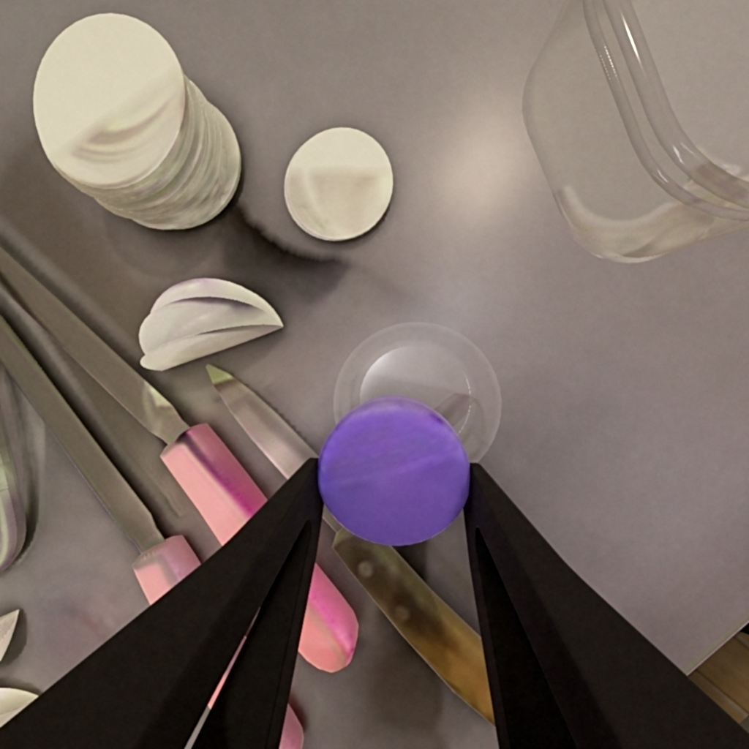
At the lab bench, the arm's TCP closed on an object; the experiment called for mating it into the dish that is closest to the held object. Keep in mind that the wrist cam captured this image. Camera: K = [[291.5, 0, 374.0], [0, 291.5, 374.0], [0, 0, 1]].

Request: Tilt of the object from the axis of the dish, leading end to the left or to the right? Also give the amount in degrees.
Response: 0°

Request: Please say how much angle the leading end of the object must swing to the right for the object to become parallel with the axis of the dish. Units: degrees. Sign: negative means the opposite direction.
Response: 0

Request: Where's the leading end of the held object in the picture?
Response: (393,451)

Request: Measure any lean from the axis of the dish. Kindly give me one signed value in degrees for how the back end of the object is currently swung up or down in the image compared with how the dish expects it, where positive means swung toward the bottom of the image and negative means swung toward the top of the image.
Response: +5°

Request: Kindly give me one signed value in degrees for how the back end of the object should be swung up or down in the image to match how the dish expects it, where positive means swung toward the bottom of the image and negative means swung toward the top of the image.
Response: -5°

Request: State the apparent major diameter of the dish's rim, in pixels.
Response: 158

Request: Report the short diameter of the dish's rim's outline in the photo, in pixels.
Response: 154

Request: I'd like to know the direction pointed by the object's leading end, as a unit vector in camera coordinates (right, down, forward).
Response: [0.08, -0.15, 0.99]

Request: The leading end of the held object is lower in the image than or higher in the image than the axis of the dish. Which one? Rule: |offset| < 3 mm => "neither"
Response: lower

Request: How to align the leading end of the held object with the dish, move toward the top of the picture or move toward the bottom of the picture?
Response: up

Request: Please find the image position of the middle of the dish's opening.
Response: (415,406)

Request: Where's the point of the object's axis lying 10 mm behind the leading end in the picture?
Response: (392,465)

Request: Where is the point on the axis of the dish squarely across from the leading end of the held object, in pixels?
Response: (417,412)
